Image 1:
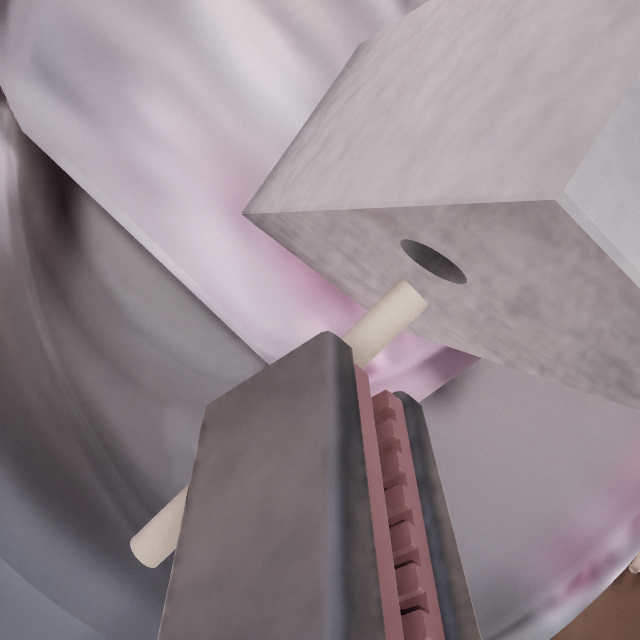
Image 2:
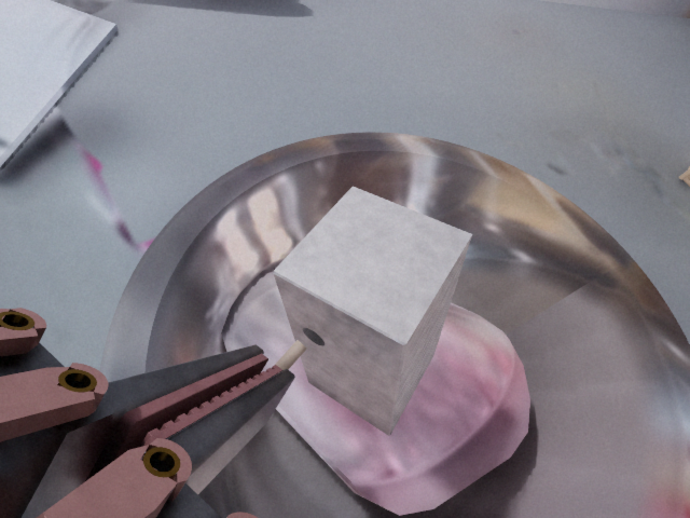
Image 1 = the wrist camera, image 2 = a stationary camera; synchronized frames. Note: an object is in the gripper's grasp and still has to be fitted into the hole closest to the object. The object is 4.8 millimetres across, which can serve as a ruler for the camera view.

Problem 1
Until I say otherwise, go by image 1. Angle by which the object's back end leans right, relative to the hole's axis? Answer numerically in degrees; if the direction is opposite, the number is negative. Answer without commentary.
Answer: -13
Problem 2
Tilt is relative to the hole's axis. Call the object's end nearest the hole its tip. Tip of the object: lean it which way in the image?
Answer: Left
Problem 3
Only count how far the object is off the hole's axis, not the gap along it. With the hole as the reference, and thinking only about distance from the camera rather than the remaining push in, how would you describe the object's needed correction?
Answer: Further from the camera
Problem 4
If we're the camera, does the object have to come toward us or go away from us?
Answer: away from us
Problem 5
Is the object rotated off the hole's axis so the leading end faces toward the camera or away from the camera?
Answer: toward
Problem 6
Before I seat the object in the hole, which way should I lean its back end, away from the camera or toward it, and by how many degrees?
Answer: Toward the camera, by 5 degrees.
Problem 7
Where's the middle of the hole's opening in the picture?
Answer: (432, 262)
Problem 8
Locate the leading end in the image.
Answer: (414, 292)
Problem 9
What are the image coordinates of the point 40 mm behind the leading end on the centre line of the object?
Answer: (188, 509)
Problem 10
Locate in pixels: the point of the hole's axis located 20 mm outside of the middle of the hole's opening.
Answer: (349, 389)
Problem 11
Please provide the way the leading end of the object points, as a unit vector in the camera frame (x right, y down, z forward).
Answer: [0.72, -0.69, -0.02]
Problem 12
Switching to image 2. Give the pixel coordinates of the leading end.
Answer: (302, 344)
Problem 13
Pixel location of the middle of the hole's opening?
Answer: (313, 336)
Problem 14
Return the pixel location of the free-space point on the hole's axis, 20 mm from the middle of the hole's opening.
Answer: (279, 381)
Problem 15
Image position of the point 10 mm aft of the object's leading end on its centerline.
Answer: (282, 365)
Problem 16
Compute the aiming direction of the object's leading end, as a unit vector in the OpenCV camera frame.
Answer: [0.65, -0.70, 0.28]
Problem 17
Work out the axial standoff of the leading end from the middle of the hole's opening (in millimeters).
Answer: 5.3 mm
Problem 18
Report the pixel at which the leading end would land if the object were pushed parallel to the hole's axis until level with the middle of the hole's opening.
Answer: (310, 333)
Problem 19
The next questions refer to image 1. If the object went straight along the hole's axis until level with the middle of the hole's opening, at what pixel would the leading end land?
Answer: (436, 258)
